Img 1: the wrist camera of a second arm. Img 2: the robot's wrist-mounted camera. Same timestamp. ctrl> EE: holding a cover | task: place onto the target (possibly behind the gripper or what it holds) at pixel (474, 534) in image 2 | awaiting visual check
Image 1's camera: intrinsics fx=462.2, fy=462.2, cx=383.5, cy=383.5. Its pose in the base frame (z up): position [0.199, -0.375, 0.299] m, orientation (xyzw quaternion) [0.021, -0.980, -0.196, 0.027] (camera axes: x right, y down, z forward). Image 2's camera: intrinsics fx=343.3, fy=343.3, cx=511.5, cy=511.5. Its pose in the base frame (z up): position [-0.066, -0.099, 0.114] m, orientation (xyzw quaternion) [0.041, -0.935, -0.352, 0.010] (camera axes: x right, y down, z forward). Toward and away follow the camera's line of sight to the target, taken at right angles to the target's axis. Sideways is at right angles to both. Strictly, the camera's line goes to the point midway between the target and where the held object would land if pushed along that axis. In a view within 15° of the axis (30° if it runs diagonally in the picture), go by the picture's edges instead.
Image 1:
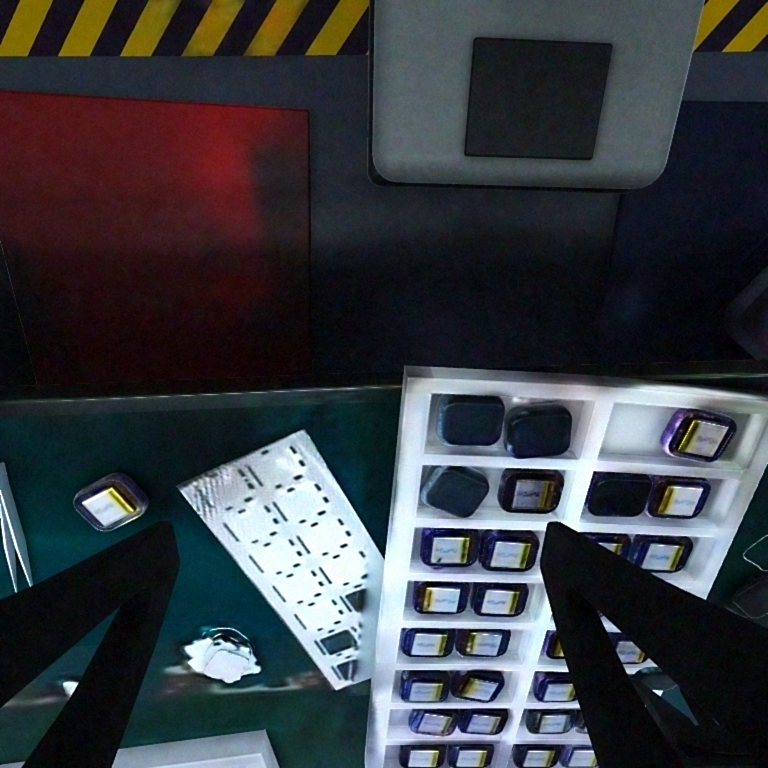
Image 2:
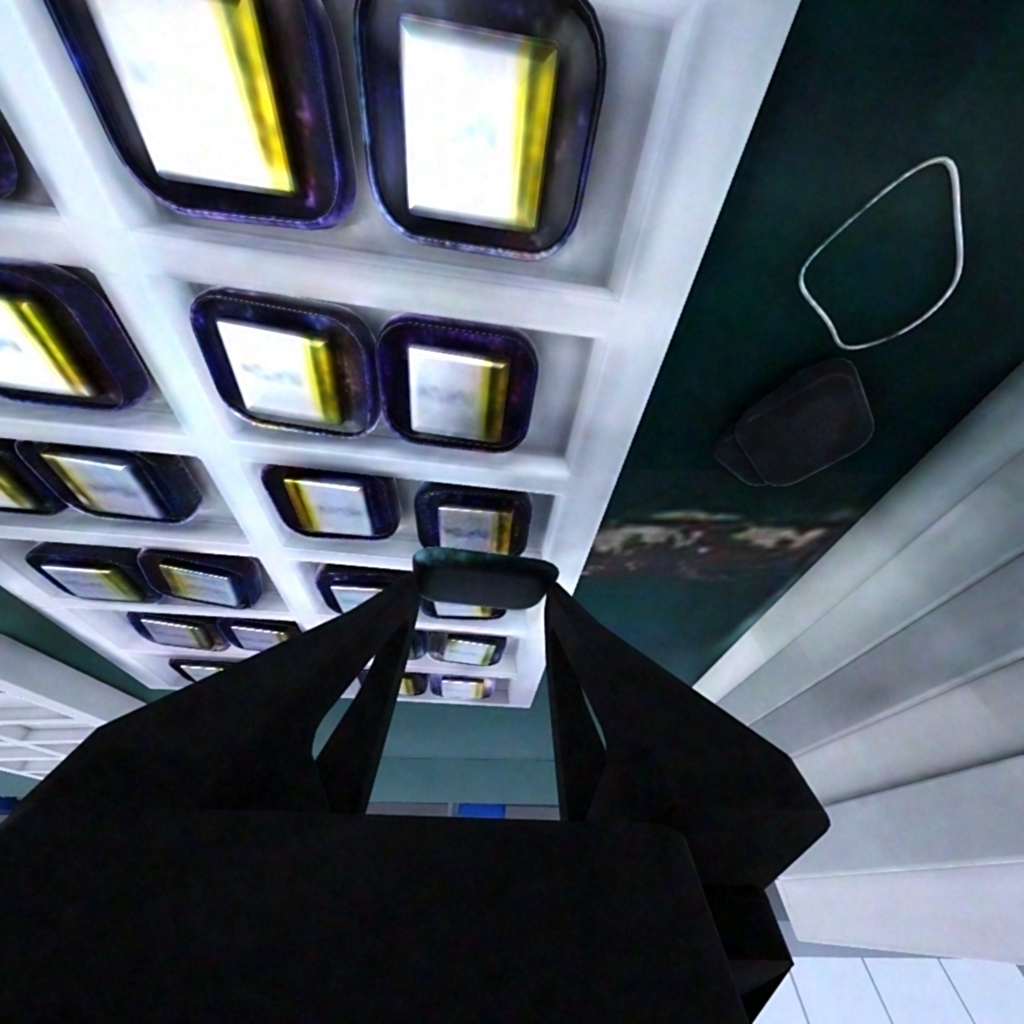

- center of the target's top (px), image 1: (630, 653)
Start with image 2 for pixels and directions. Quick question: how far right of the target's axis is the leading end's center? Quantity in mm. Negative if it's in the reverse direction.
5
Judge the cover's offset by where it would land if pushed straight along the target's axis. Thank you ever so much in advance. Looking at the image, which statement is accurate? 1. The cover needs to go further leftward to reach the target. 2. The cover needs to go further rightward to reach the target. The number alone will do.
1
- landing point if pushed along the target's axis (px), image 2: (488, 523)
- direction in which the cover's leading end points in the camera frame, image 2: [0.03, -0.82, 0.57]
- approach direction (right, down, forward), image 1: [-0.04, -0.38, 0.92]
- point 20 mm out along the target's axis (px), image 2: (469, 573)
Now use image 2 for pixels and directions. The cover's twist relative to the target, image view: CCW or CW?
CW
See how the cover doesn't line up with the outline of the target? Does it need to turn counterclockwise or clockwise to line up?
counterclockwise
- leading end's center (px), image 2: (483, 579)
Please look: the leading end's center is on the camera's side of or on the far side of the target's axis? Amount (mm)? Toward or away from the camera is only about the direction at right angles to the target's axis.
7 mm to the camera's side
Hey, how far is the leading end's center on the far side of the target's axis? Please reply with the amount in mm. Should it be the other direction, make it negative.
-7
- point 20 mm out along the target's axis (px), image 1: (642, 674)
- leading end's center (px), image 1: (656, 677)
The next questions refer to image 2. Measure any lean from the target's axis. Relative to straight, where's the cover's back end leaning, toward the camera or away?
It's leaning away from the camera.
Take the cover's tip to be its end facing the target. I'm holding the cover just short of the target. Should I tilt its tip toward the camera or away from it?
Away from the camera.
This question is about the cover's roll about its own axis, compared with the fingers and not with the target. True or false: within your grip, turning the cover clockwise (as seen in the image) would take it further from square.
True
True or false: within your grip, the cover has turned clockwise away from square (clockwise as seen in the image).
True
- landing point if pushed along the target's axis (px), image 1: (638, 647)
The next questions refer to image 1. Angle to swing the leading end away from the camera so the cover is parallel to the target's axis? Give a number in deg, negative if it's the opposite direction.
11
